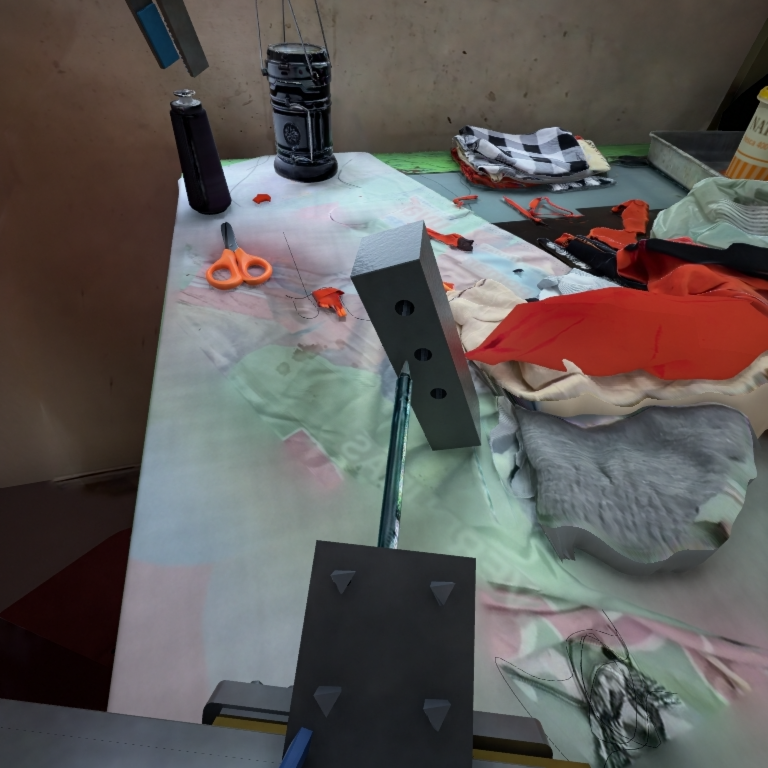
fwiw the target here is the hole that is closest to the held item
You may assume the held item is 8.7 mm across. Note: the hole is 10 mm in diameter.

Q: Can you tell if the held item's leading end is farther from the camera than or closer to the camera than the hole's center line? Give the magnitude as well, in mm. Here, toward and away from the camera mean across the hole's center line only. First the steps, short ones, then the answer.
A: Leading end at (406, 359), hole at (423, 354)
Gap along the axis ≈ 5.6 mm
Pushed straight in, it lands at (407, 352)
Its miss has a component of 0.8 px closer to the camera
Scale that way ≈ 1.32 px/mm
Offset = 0.8 / 1.32 = 0.6 mm
So: 0.6 mm closer
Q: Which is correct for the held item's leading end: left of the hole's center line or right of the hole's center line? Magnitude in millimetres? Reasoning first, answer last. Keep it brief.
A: Leading end at (406, 359), hole at (423, 354)
Gap along the axis ≈ 5.6 mm
Pushed straight in, it lands at (407, 352)
Its miss has a component of 15.7 px left
Scale that way ≈ 1.79 px/mm
Offset = 15.7 / 1.79 = 8.8 mm
So: 8.8 mm left
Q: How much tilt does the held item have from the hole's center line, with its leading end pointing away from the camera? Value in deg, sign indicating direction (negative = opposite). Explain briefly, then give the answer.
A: Leading end at (406, 359)
50 mm back along its center line: (398, 440)
If it were straight, that would be at (398, 432)
The difference has a component of 8.7 px farther from the camera
At about 1.24 px/mm, that's 8.7 / 1.24 = 7.0 mm
Its tail end leans asin(7.0 / 50) = 8° that way, so its leading end points closer to the camera
So: -8
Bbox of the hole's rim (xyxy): [414, 348, 432, 361]
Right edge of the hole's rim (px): (432, 355)
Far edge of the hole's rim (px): (422, 361)
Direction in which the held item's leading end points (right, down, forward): [0.11, -0.81, 0.57]
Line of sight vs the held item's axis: 52 degrees
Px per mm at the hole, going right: 1.8
